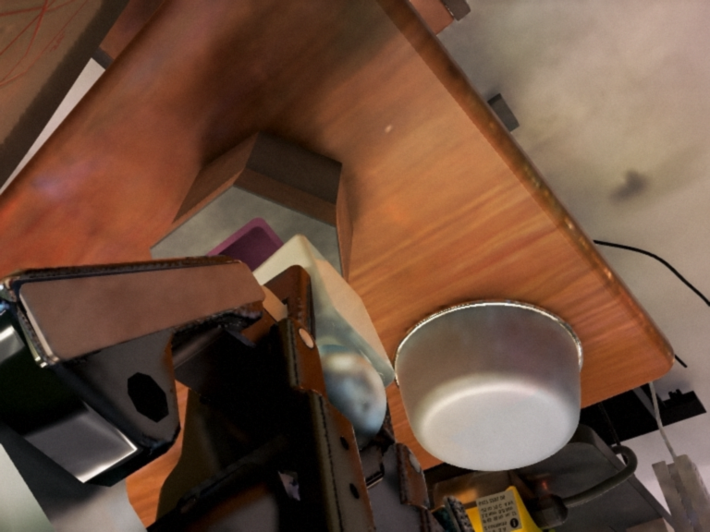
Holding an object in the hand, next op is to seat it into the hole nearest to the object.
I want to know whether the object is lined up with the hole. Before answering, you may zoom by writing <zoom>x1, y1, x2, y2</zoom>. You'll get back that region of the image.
<zoom>100, 70, 520, 490</zoom>
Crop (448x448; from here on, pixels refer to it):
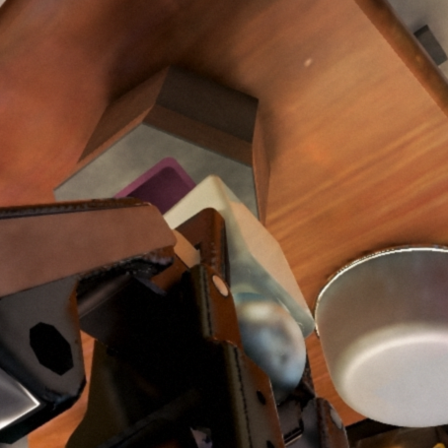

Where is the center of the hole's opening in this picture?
[162, 231]

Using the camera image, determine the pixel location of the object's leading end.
[207, 244]

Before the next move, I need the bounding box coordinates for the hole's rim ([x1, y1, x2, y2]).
[89, 163, 234, 294]

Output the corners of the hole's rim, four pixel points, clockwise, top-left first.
[89, 223], [169, 163], [234, 240], [156, 294]

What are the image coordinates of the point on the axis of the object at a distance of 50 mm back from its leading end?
[233, 315]

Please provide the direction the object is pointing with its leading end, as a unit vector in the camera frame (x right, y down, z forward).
[-0.23, -0.30, 0.93]

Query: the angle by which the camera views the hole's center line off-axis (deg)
24°

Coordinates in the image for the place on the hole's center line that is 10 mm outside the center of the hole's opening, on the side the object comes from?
[159, 243]

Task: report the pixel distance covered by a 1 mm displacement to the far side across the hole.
2.5

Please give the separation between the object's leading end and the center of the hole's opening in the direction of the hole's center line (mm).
26 mm

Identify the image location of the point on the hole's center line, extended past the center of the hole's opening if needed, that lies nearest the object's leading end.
[152, 263]

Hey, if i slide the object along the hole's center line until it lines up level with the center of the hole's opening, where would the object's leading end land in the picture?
[211, 214]

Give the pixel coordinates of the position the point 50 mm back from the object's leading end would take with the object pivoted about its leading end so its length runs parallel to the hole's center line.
[195, 328]

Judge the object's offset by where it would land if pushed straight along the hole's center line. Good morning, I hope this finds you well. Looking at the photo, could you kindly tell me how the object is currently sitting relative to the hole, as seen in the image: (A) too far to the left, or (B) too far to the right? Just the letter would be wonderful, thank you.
B

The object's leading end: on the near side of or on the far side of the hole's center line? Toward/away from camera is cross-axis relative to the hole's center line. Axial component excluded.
Near side

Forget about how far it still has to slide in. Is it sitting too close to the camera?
Yes

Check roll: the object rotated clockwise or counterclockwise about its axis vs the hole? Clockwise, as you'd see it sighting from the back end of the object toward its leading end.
Counterclockwise

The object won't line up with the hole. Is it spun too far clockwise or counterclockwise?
It's spun 2° too far counterclockwise.

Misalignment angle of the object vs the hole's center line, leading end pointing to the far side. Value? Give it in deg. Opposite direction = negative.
+6

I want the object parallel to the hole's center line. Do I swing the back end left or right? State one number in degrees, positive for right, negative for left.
-9

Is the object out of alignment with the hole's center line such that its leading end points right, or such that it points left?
Left

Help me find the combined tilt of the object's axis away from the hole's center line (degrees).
11°
